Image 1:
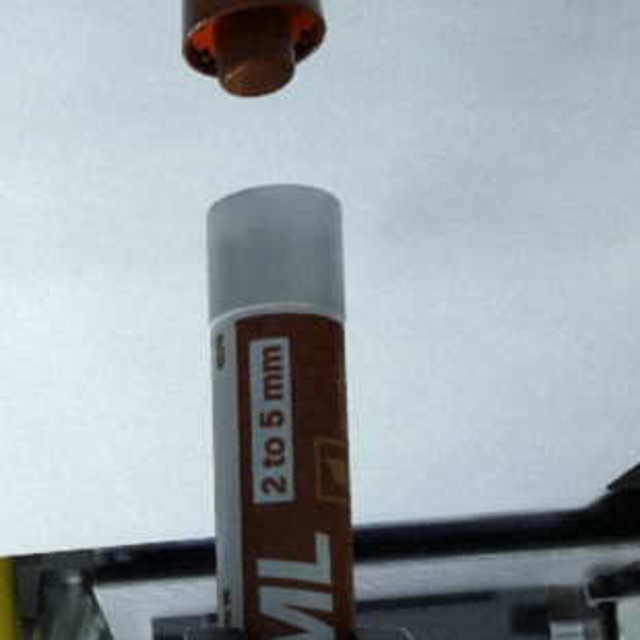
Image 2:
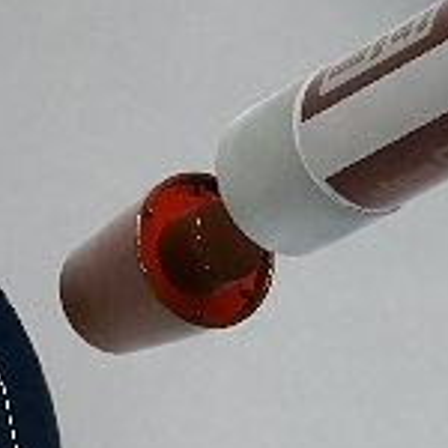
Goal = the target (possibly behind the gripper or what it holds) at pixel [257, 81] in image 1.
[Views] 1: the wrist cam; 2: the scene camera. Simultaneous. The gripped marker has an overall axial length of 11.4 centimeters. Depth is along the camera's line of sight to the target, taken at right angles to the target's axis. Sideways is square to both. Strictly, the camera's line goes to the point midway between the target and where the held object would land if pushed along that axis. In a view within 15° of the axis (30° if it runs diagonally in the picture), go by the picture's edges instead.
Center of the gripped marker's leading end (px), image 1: [273, 211]
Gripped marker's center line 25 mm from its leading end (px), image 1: [278, 394]
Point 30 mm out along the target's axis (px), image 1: [279, 298]
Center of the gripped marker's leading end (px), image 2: [280, 182]
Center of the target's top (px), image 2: [229, 237]
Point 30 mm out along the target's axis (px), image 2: [369, 169]
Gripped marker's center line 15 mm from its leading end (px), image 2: [356, 140]
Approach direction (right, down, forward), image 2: [-0.54, 0.18, 0.82]
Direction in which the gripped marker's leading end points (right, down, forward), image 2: [-0.57, 0.23, 0.79]
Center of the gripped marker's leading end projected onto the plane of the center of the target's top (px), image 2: [205, 219]
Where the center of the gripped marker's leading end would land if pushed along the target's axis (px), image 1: [261, 94]
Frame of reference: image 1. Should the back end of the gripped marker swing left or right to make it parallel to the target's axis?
Right
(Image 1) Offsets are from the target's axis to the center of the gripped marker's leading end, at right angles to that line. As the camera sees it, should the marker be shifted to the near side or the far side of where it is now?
the near side
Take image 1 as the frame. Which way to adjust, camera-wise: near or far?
Near.
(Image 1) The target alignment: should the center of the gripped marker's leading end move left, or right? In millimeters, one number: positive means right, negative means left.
-0.4
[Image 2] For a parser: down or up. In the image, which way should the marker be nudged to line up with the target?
down
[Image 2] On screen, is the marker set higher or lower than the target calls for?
higher
